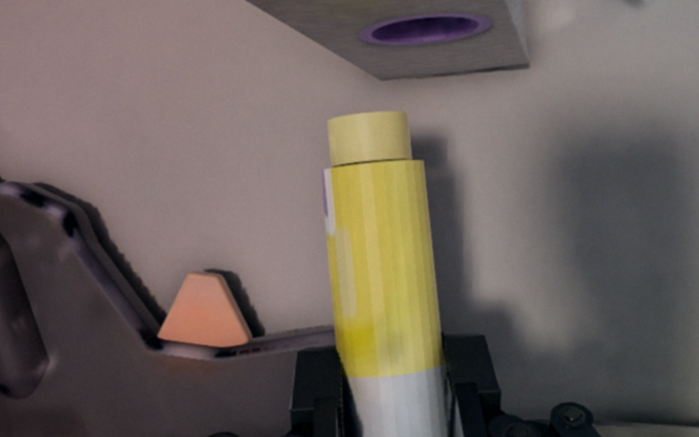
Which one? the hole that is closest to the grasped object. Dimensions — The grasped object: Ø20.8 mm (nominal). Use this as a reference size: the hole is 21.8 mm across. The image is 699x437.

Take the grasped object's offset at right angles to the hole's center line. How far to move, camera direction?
3.0 mm toward the camera.
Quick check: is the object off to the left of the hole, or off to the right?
It's off to the left.
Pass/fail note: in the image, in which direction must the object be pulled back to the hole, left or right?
Right
